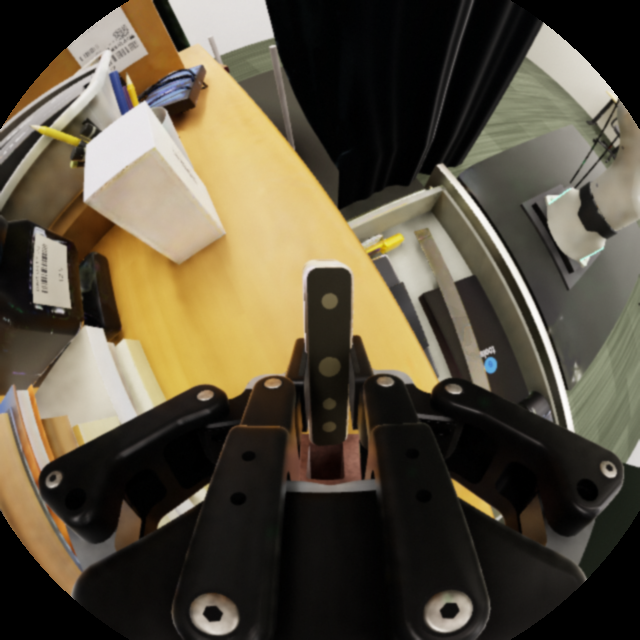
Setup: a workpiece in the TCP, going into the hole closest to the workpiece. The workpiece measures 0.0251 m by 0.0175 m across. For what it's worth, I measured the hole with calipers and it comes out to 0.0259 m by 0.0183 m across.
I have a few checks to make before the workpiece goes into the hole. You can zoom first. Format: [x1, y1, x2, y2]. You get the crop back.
[170, 210, 510, 550]
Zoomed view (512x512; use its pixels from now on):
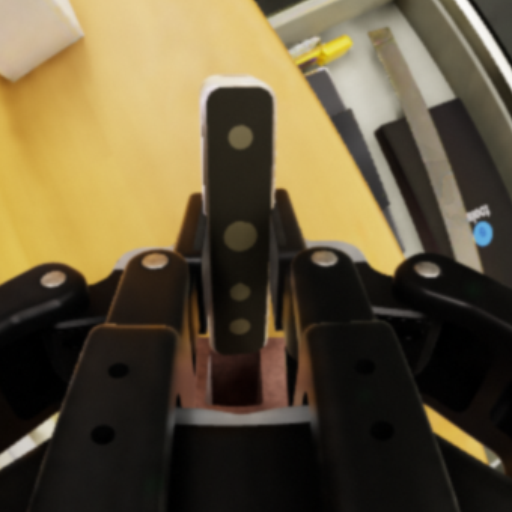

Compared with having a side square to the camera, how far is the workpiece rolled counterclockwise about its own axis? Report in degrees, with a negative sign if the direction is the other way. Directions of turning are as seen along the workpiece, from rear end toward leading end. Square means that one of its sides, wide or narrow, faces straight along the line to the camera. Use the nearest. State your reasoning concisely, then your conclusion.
Across its leading end, its midline runs from (213, 332) to (256, 328)
Square to the camera, that would run from (213, 330) to (257, 330)
So it's rolled about 6° counterclockwise
Final answer: 6

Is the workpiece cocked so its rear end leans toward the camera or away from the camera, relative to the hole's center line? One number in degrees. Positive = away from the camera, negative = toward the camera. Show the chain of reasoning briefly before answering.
If it were straight, the workpiece would be seen about 47° from end-on
It's seen about 48° from end-on
Its rear end leans 48 - 47 = 1° away from the camera, so its leading end points toward the camera
Final answer: 1

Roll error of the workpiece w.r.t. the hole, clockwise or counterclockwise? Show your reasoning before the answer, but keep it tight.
Across its leading end, its midline runs from (213, 332) to (256, 328)
Matched to the hole, that would run from (213, 330) to (257, 330)
So it's rolled about 7° counterclockwise
Final answer: counterclockwise

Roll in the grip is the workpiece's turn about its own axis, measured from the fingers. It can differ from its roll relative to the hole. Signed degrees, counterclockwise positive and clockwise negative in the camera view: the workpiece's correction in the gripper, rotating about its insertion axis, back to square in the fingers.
-6°

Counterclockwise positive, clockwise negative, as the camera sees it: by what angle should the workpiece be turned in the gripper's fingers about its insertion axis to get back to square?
-6°

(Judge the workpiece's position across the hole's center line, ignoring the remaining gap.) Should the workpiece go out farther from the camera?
No

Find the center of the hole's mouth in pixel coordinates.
(234, 376)

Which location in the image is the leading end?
(235, 330)

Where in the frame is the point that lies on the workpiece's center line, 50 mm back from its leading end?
(234, 192)

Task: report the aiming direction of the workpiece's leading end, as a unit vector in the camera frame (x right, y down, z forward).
[0.01, 0.95, 0.31]

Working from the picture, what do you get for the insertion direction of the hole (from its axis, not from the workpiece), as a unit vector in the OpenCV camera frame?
[0.00, 0.95, 0.31]

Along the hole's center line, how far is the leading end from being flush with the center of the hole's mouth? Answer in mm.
14.4 mm

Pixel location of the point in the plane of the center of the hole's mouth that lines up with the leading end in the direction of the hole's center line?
(234, 359)

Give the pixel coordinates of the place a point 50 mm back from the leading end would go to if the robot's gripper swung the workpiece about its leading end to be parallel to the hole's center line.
(236, 192)
